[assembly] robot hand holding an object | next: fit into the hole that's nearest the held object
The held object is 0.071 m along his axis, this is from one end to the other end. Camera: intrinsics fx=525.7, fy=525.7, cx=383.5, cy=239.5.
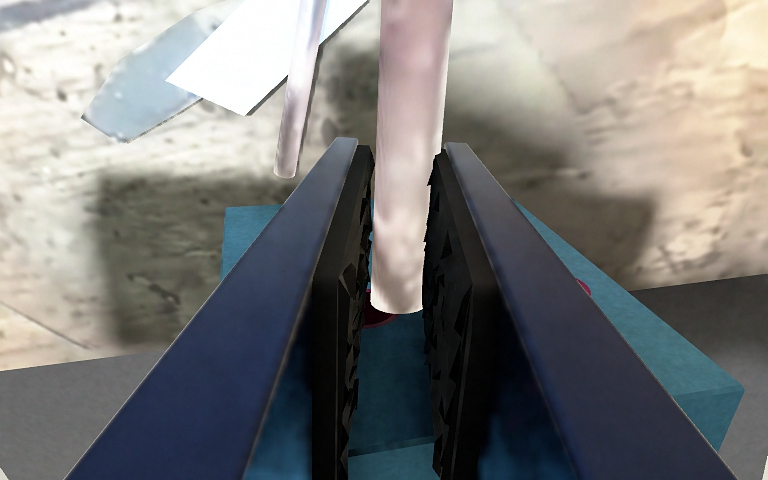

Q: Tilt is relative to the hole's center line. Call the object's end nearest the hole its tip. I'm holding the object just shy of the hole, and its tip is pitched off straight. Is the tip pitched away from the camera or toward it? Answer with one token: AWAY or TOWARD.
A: TOWARD

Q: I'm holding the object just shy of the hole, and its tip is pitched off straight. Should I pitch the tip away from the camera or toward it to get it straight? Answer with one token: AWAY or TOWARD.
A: AWAY

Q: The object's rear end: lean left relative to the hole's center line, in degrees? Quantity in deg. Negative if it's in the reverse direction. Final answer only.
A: 0
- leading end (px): (399, 301)
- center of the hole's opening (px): (363, 308)
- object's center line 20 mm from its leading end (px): (405, 192)
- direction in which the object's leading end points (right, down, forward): [-0.04, 0.93, 0.37]
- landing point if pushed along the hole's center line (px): (398, 312)
